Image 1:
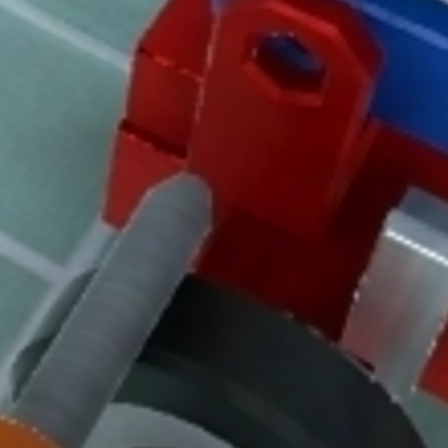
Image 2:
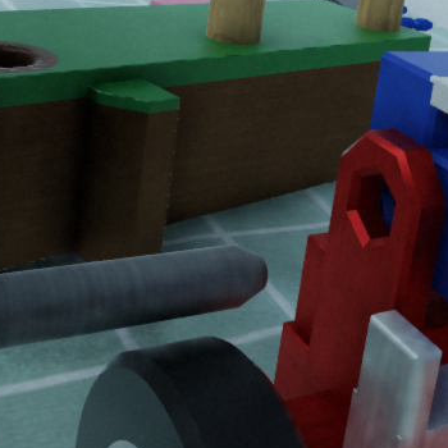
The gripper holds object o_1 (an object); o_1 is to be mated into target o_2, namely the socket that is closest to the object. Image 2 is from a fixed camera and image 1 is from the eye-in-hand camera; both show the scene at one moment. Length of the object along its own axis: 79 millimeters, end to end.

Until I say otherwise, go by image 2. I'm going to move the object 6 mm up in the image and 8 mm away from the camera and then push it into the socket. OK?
Not yet. That move goes the wrong way. Shift the object 6 mm up in the image and 8 mm toward the camera. Then push it straight in.
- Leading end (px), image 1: [193, 186]
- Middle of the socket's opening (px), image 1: [285, 69]
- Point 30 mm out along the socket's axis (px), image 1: [162, 270]
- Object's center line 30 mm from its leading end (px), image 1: [64, 399]
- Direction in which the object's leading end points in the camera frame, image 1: [0.47, -0.59, 0.66]
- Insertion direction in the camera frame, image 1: [0.48, -0.60, 0.64]
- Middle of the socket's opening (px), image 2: [370, 206]
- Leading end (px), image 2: [260, 272]
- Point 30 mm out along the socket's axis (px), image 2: [154, 233]
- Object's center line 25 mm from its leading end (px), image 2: [66, 301]
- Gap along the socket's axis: 13 mm
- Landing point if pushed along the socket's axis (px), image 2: [344, 258]
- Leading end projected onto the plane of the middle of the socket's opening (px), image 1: [243, 105]
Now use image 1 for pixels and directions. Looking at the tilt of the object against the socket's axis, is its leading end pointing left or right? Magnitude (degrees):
Left, 1°
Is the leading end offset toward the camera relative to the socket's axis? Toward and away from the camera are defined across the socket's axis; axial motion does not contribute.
No
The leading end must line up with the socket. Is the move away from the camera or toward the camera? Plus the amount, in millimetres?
Toward, 10 mm
